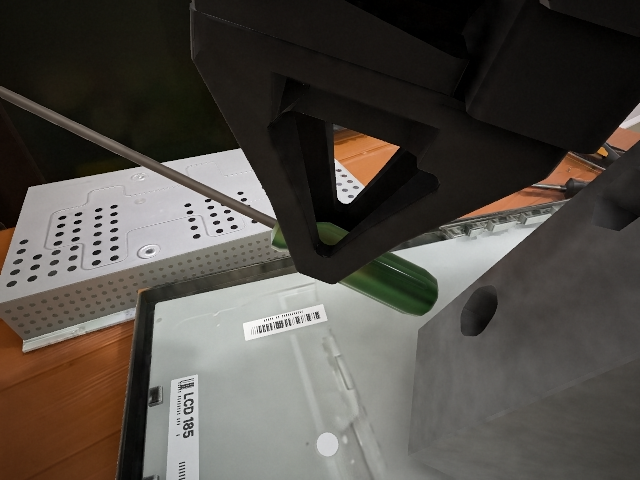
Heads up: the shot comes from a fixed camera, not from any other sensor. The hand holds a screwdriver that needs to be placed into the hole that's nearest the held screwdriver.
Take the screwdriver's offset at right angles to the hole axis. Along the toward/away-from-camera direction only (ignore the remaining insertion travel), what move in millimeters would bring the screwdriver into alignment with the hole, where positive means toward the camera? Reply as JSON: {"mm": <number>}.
{"mm": -4.3}
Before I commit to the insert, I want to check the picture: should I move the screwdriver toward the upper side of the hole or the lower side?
Move it toward the upper side in the picture.
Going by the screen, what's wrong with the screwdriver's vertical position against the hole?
It's low
